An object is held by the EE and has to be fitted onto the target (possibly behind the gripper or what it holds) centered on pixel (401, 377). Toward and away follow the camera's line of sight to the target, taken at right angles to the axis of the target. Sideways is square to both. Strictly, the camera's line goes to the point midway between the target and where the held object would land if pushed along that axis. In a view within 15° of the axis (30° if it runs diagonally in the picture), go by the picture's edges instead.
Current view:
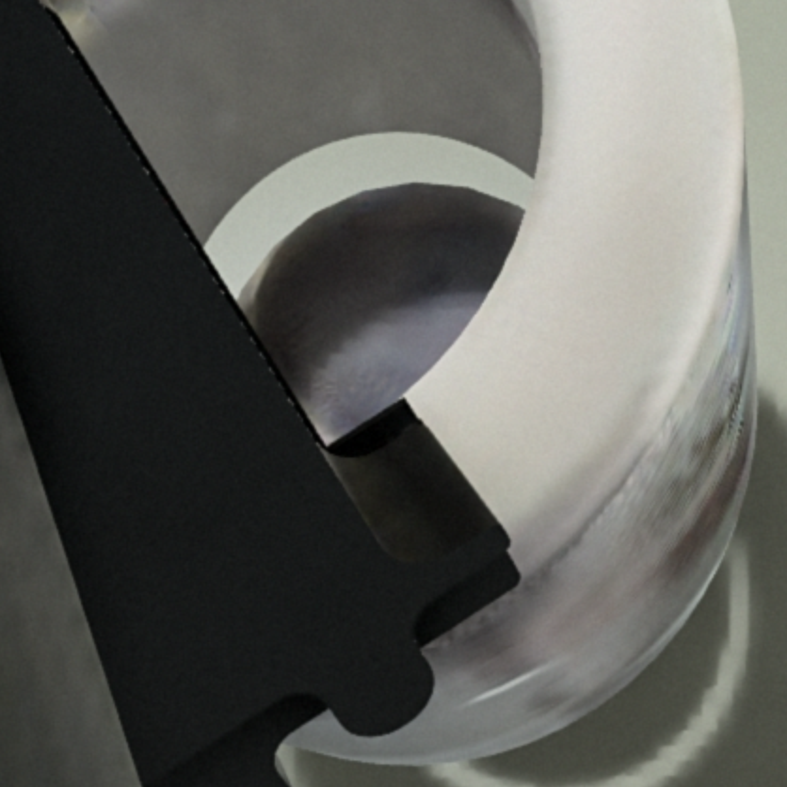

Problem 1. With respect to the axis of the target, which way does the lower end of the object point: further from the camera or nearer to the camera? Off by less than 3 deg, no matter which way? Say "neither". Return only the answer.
neither

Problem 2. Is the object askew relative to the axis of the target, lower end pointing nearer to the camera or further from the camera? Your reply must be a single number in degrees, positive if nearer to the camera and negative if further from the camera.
-1

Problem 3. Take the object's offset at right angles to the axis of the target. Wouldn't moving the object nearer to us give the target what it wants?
Yes

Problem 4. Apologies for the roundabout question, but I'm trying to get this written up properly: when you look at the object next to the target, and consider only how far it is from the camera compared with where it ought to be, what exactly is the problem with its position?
It's too far from the camera

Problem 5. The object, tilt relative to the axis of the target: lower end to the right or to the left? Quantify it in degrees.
Right, 1 deg
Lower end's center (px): (390, 361)
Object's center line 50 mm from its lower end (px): (320, 257)
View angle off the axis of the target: 19 deg
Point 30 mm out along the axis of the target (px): (366, 317)
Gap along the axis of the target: 3 mm
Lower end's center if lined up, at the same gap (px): (398, 371)
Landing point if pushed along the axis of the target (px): (393, 367)
